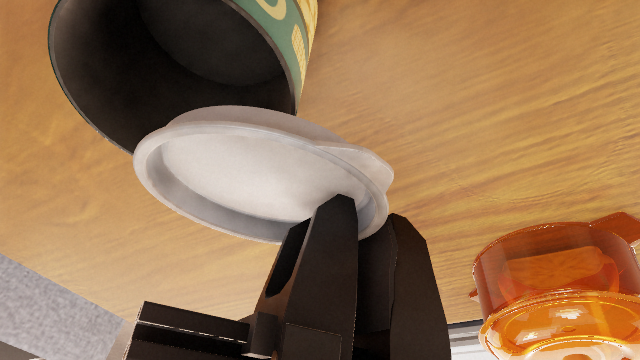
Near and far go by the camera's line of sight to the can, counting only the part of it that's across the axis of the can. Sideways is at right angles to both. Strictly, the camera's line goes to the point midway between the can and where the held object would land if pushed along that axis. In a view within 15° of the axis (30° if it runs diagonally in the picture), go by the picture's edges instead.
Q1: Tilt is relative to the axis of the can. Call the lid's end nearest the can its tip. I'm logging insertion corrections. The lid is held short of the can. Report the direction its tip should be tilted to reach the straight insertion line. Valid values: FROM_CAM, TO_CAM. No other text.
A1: FROM_CAM
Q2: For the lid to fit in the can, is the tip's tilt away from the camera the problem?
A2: No
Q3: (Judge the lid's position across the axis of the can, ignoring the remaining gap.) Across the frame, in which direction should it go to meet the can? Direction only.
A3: left
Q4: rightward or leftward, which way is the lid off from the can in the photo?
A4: rightward
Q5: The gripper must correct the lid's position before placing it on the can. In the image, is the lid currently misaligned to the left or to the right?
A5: To the right
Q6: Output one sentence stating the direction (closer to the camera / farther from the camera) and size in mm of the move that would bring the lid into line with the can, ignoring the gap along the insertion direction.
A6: Move it 5.2 mm closer to the camera.
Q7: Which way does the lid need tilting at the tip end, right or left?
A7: Right
